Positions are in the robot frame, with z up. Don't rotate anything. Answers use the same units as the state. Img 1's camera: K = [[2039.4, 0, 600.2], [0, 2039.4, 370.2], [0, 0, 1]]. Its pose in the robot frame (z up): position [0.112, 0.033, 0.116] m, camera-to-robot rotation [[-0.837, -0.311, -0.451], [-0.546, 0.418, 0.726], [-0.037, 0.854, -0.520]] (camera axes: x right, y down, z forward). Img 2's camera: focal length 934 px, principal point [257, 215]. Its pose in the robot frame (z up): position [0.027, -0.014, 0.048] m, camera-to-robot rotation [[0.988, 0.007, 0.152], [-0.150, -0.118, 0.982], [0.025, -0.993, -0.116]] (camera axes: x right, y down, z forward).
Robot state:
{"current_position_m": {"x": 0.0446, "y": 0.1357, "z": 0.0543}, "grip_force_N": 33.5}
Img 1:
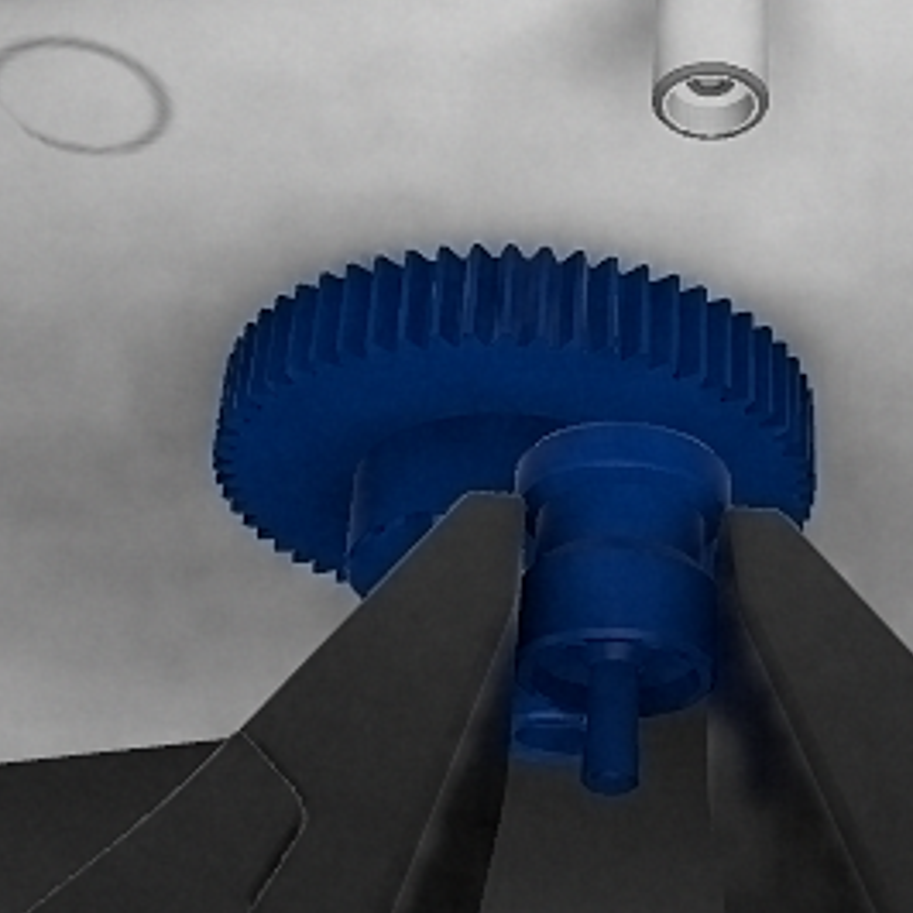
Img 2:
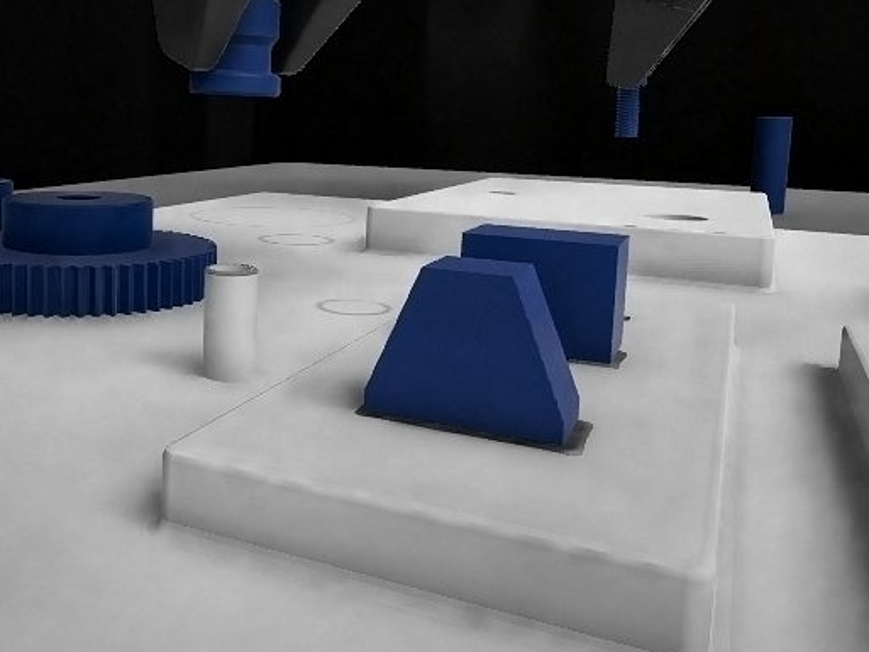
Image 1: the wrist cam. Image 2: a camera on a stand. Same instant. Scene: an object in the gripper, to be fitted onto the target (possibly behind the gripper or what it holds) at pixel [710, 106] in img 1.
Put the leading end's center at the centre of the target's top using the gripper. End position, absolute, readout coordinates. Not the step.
{"x": 0.0437, "y": 0.1273, "z": 0.0277}

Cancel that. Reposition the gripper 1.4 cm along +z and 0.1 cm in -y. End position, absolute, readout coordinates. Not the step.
{"x": 0.0446, "y": 0.1347, "z": 0.0683}
